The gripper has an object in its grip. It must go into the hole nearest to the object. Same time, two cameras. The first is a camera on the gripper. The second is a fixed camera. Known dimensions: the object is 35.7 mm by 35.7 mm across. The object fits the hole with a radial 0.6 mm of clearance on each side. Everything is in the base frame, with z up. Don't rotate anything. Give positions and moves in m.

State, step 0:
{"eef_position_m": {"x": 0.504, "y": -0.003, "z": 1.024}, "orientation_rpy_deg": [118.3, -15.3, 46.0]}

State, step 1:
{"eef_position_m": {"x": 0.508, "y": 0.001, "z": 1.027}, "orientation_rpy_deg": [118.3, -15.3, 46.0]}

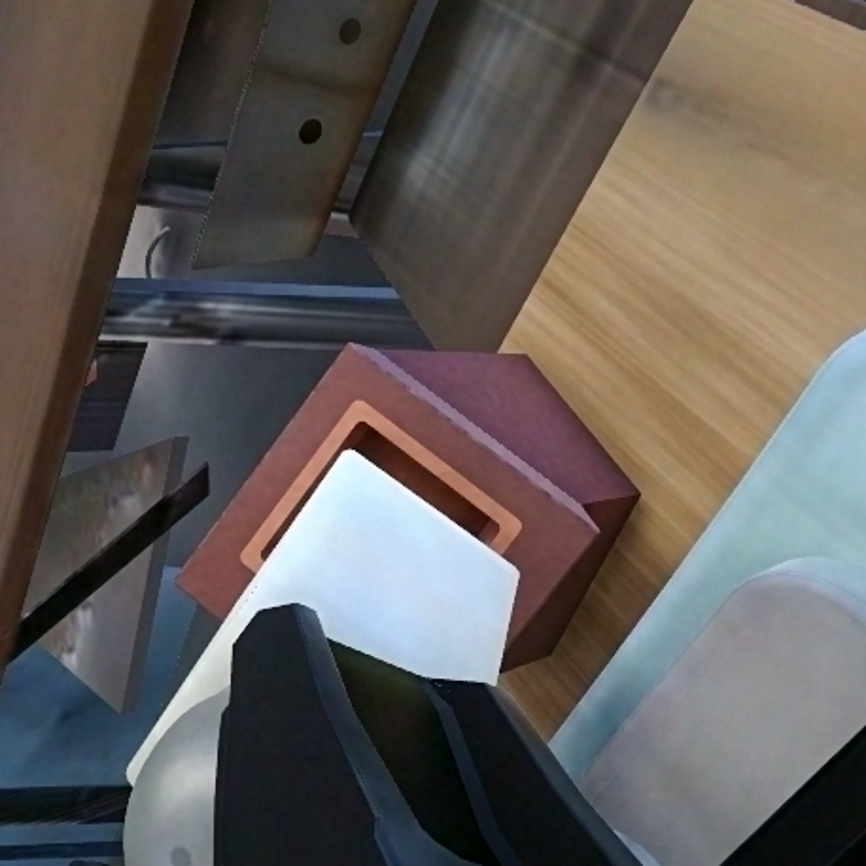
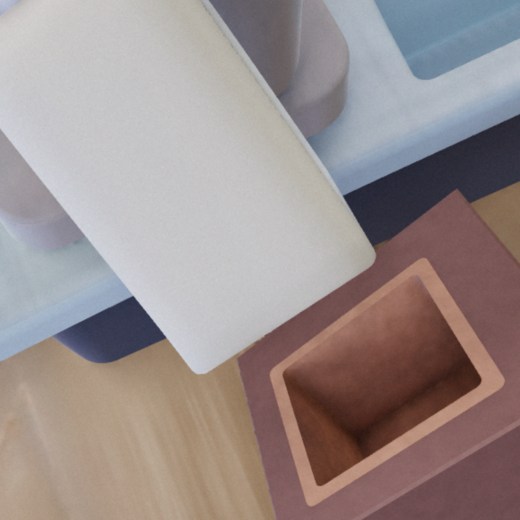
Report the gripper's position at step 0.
{"x": 0.504, "y": -0.003, "z": 1.024}

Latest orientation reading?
[118.3, -15.3, 46.0]
